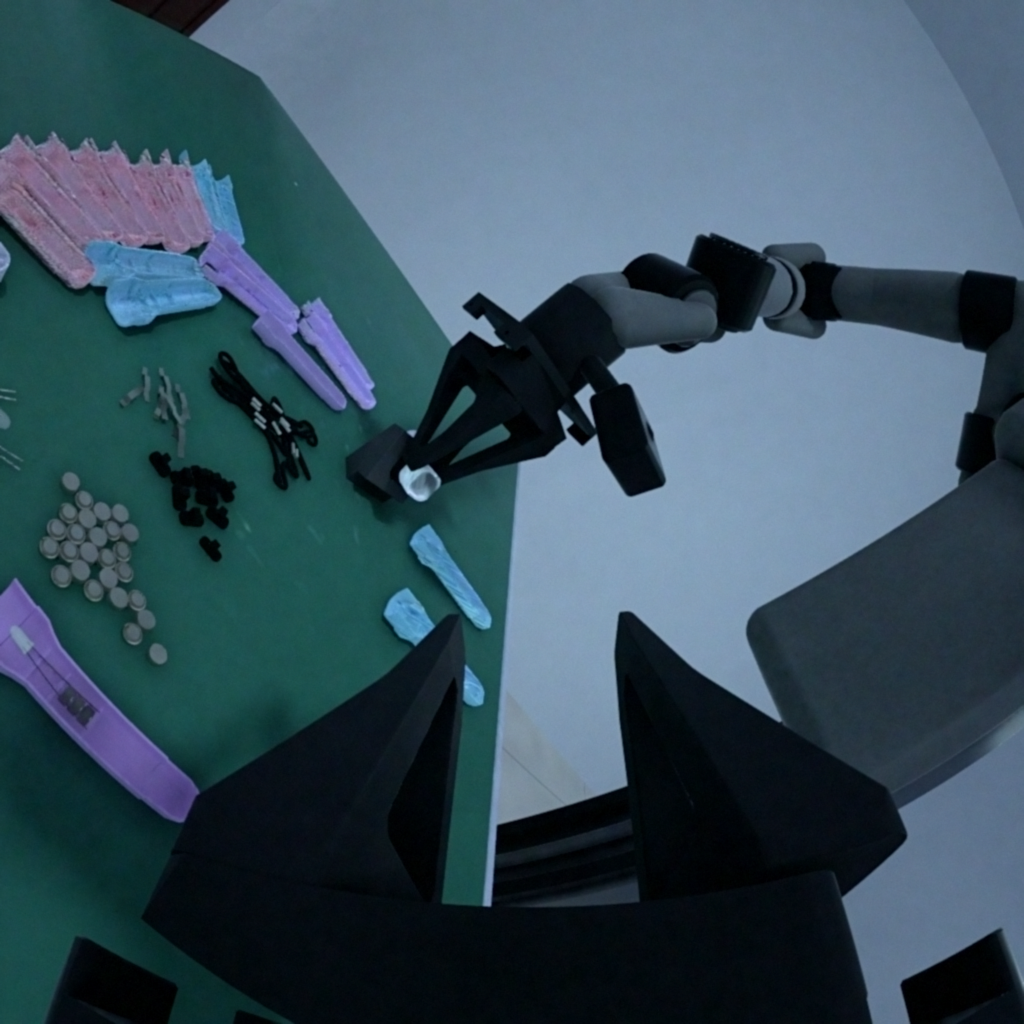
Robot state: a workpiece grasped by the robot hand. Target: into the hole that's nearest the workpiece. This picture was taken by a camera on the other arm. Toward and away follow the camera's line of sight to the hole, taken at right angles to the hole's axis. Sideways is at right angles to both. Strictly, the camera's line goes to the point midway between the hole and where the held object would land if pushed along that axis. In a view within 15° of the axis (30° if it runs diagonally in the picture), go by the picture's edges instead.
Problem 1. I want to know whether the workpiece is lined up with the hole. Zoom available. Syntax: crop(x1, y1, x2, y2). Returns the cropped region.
crop(370, 420, 470, 520)
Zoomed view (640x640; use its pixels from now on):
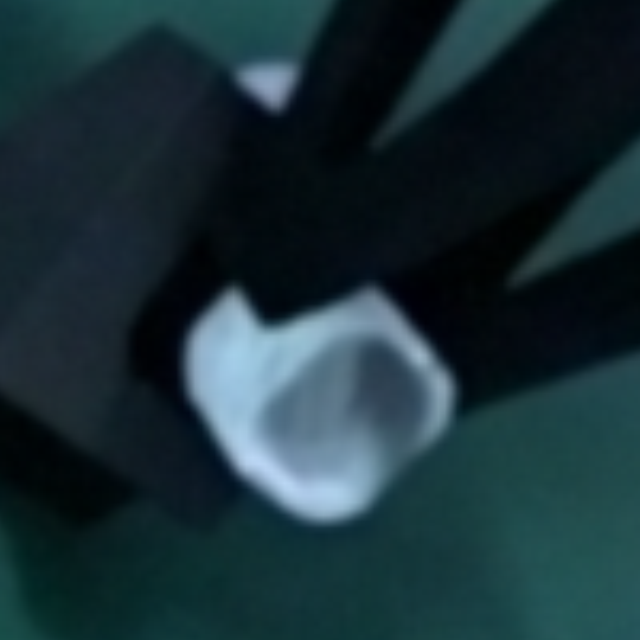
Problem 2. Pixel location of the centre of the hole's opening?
x=227, y=325
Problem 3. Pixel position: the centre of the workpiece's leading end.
x=277, y=330
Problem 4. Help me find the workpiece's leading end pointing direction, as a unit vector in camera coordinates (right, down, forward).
[-0.52, -0.58, 0.63]
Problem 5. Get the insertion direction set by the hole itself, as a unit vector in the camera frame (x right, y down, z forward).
[-0.63, -0.45, 0.63]
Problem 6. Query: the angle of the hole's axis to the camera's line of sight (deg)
39 deg
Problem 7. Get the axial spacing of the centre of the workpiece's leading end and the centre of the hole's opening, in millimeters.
10.9 mm
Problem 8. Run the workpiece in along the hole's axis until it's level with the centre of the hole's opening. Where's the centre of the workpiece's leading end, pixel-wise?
x=223, y=287
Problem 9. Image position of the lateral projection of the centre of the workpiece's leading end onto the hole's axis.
x=280, y=368
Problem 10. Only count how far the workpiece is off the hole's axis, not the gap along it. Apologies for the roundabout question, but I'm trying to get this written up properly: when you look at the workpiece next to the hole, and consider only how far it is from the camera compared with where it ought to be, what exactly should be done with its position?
Move it farther from the camera
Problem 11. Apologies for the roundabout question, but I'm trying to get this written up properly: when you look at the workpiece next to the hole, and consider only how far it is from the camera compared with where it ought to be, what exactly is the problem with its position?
It's too close to the camera
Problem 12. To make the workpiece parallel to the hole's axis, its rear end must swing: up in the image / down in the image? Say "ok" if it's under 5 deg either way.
Up
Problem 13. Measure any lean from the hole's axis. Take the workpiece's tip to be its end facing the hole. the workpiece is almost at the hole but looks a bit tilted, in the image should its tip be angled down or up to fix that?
its tip should be angled down.
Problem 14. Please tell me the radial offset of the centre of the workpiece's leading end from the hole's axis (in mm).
4.4 mm
